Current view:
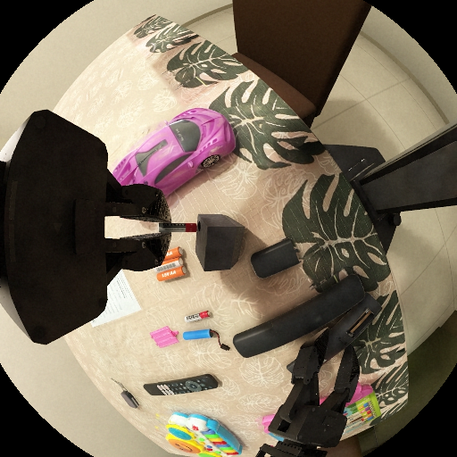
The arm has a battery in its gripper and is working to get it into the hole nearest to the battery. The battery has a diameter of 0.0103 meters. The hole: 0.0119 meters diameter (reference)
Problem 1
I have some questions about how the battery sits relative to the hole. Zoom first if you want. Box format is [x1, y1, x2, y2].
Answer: [140, 190, 240, 290]
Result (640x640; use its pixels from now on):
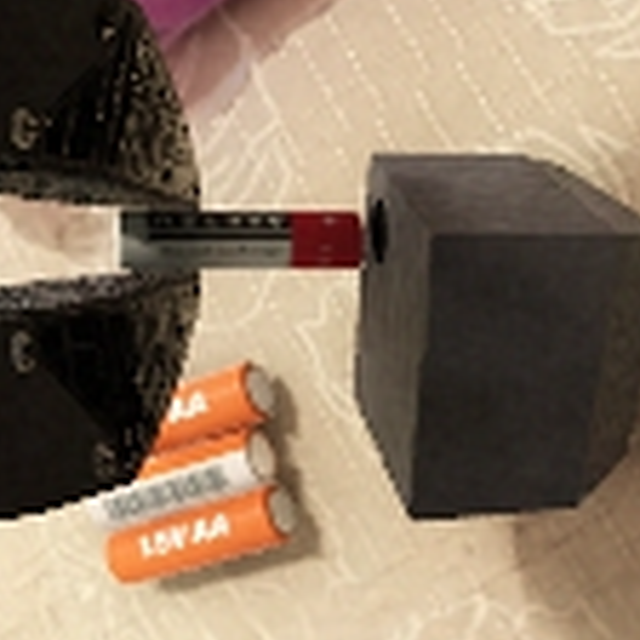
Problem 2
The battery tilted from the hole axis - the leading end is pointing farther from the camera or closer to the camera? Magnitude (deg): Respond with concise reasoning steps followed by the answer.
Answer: If it were straight, the battery would be seen about 77° from end-on
It's seen about 76° from end-on
Its rear end leans 77 - 76 = 1° closer to the camera, so its leading end points farther from the camera
So: 1° farther
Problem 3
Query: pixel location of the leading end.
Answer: (364, 240)
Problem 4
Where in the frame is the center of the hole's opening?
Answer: (379, 231)
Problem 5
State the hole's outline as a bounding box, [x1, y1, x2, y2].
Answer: [371, 197, 387, 265]
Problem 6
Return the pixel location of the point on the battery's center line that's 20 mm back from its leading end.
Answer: (254, 240)
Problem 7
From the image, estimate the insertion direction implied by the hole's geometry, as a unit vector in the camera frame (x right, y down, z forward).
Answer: [0.92, 0.00, 0.38]
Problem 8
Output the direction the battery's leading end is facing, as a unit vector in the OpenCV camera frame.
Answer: [0.92, 0.00, 0.40]
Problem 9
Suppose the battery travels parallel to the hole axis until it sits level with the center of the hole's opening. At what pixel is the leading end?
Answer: (373, 240)
